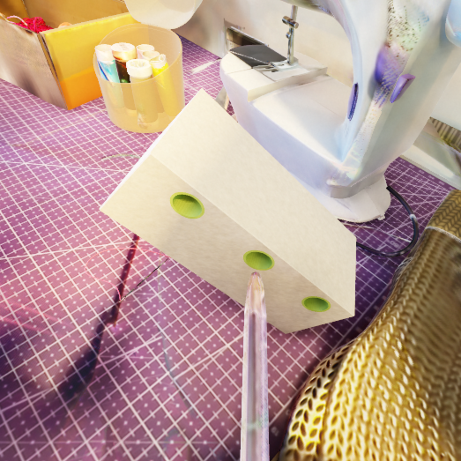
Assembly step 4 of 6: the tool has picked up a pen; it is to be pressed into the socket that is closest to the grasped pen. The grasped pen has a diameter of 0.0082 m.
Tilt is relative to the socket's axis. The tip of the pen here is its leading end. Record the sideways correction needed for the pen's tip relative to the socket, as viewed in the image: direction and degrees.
Right, 13.3°
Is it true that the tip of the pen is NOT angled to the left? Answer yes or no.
no
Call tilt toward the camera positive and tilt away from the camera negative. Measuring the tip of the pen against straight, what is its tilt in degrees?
+1.7°
